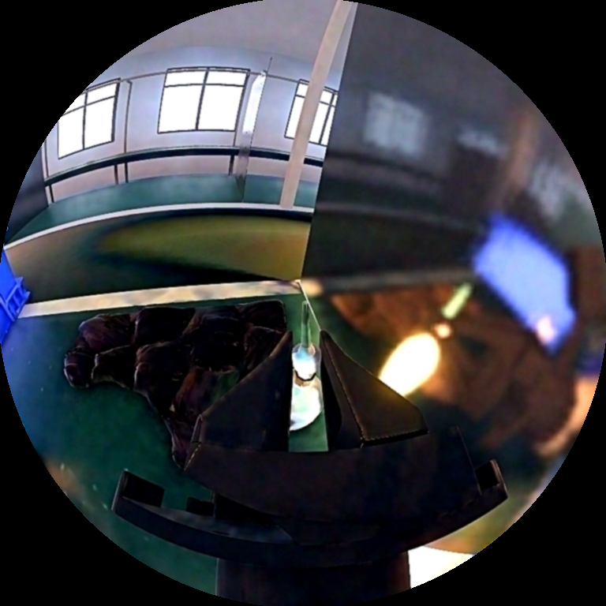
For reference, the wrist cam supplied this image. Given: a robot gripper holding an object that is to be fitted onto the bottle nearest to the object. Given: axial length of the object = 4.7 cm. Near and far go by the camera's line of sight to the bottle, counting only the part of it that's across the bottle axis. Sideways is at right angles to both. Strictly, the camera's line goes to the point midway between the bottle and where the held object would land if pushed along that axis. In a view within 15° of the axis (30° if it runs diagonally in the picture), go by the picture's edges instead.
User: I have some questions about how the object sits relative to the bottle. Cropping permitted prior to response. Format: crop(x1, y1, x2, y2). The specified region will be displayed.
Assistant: crop(250, 290, 350, 390)
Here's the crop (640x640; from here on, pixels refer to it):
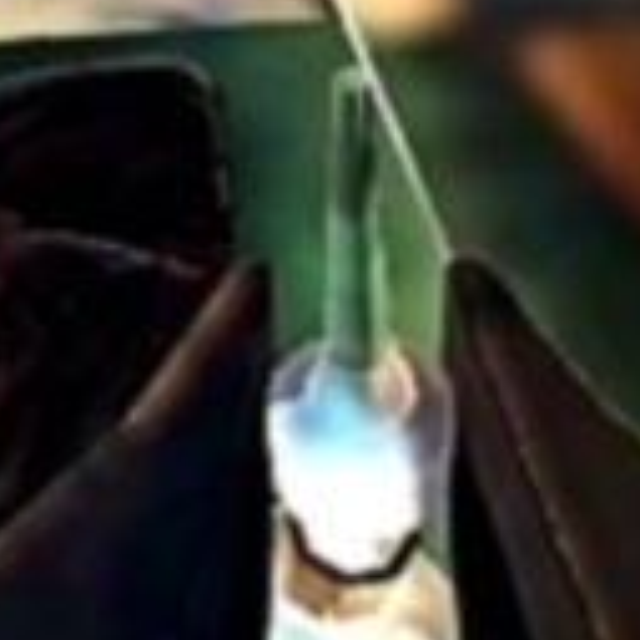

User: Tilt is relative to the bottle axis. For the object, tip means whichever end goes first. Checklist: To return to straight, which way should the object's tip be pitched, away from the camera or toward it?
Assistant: The tip should be pitched 6° toward the camera.

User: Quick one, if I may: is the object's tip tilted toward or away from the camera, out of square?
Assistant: Away

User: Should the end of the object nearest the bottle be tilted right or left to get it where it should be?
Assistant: left

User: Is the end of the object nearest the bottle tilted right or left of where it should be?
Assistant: right

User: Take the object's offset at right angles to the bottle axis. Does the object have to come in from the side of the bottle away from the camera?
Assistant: Yes

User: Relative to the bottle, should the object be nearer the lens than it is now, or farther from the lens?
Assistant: Nearer

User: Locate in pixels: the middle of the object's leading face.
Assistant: x=361, y=464

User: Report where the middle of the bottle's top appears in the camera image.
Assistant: x=353, y=525

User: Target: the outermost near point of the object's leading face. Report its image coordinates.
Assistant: x=326, y=541

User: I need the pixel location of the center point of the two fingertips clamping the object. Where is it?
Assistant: x=357, y=311

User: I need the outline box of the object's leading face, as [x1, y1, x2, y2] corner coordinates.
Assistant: [269, 388, 453, 546]

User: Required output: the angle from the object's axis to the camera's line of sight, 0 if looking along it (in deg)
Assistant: 30

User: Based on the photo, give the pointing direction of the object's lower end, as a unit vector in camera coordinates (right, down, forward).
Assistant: [0.03, 0.72, 0.69]

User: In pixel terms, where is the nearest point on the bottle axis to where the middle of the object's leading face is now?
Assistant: x=359, y=513

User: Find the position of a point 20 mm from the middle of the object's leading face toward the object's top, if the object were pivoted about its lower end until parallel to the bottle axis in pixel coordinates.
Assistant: x=423, y=334

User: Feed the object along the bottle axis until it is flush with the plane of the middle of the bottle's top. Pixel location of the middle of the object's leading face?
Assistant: x=355, y=477
